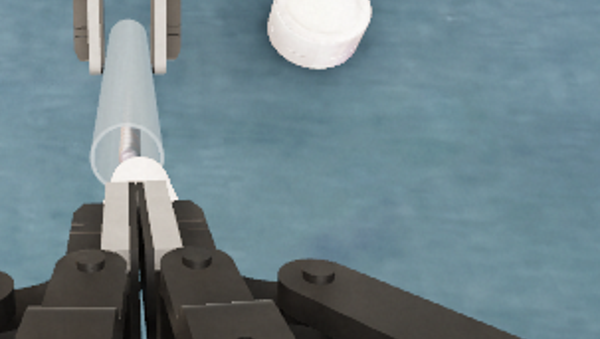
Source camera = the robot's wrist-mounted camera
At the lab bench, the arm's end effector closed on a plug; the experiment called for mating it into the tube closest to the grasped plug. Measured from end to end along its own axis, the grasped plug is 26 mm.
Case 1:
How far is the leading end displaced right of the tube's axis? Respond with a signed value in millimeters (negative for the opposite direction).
3.3
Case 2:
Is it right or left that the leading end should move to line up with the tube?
left
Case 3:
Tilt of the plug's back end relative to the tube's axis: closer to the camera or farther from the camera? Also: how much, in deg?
farther, 2 degrees
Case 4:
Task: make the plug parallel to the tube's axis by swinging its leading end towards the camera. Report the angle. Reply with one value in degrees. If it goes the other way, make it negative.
-2
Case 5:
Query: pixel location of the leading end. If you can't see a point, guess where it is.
[139, 182]
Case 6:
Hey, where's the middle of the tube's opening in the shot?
[127, 158]
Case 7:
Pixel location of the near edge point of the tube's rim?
[125, 127]
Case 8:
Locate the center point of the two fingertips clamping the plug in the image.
[138, 233]
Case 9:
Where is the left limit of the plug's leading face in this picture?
[111, 182]
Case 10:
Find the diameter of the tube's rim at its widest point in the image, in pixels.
65 px
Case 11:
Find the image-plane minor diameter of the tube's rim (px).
61 px
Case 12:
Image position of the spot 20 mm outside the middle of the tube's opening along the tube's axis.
[127, 185]
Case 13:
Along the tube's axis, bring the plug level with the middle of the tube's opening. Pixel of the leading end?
[139, 168]
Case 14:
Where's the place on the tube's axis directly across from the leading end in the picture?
[127, 172]
